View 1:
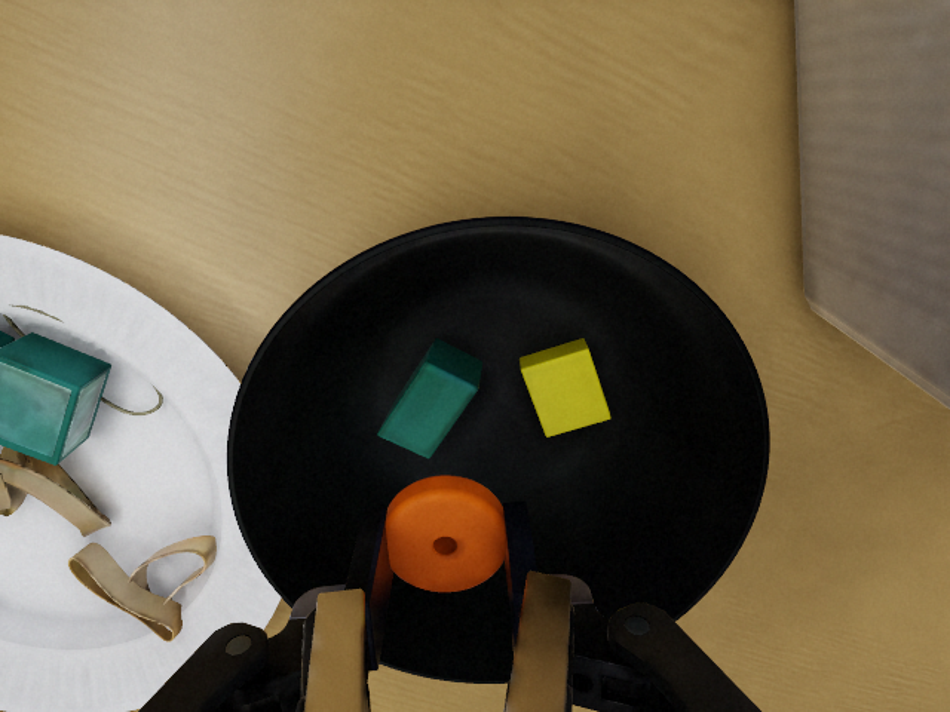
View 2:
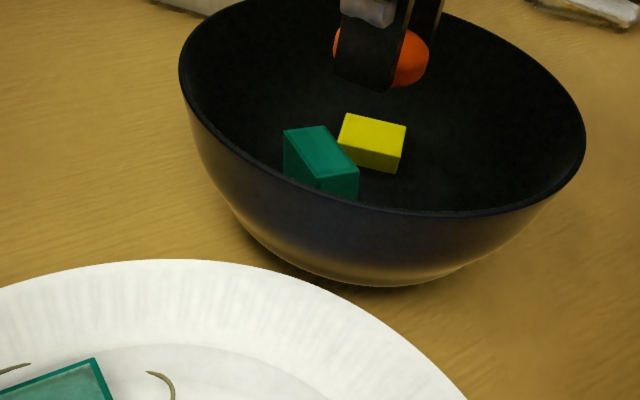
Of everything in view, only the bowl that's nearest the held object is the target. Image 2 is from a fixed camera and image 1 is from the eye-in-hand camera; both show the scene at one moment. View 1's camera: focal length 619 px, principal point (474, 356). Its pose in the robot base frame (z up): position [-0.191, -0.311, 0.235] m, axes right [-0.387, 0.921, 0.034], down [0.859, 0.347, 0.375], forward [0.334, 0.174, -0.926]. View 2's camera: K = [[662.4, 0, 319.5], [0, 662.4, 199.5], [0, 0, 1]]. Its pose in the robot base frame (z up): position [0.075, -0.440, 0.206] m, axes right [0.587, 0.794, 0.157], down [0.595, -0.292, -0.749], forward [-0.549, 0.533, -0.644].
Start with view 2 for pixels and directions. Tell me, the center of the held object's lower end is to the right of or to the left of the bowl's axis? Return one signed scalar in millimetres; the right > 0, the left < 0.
-5
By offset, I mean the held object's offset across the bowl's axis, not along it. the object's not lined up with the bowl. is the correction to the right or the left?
to the right
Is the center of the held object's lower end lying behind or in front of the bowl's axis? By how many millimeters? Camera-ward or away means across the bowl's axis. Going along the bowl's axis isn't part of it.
In front, 17 mm
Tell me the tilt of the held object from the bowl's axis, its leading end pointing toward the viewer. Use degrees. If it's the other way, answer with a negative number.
-1
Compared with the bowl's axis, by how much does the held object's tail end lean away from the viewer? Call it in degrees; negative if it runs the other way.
-1
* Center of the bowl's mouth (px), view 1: (501, 489)
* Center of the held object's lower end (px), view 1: (445, 523)
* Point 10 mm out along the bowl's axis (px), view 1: (504, 508)
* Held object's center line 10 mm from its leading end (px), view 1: (445, 546)
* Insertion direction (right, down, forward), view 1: [-0.03, -0.38, 0.93]
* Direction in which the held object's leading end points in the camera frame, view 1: [-0.03, -0.40, 0.92]
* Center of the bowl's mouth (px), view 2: (385, 78)
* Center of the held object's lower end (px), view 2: (377, 63)
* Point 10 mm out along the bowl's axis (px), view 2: (391, 57)
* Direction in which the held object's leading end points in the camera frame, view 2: [-0.18, 0.73, 0.66]
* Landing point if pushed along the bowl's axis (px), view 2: (369, 95)
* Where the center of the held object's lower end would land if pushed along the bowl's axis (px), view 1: (446, 494)
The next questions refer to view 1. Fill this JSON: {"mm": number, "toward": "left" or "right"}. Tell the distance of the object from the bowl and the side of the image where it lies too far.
{"mm": 18, "toward": "left"}
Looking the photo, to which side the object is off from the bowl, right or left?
Left
